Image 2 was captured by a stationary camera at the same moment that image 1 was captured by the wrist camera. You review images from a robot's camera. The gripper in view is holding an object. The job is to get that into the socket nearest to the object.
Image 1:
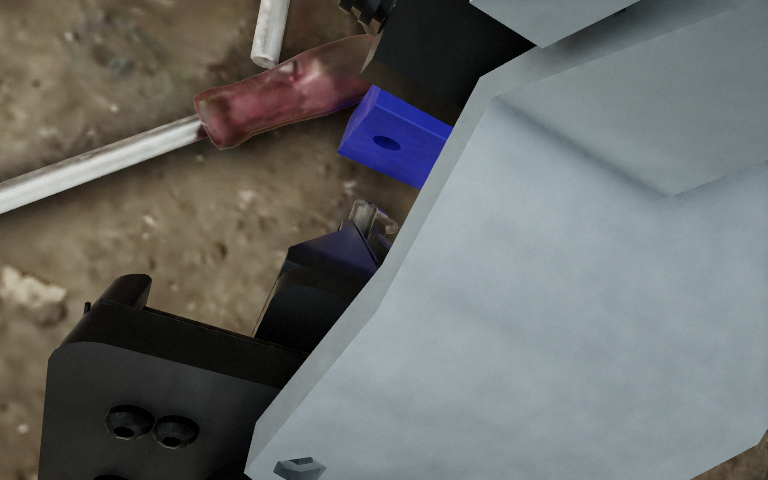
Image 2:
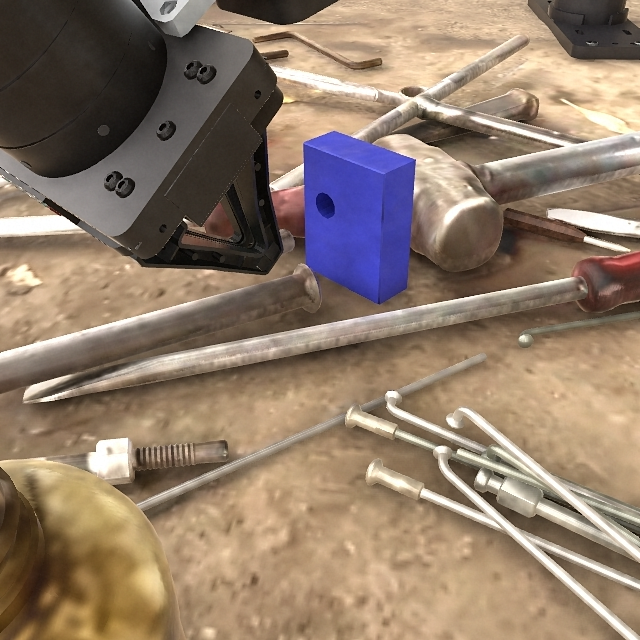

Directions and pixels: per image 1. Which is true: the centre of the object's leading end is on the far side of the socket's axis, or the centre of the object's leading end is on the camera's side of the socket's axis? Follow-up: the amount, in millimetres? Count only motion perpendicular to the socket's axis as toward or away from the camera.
far side, 6.6 mm

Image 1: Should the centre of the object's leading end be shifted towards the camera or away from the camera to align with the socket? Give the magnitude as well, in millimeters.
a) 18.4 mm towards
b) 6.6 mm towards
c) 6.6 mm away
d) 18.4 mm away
b
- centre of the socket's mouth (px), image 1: [386, 143]
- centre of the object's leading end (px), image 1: [367, 203]
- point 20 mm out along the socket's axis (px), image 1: [370, 189]
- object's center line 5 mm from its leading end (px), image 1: [363, 215]
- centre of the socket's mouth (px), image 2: [325, 205]
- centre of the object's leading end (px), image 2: [287, 239]
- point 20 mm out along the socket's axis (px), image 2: [291, 220]
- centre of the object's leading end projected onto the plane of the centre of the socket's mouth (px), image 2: [328, 220]
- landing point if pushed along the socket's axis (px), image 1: [386, 149]
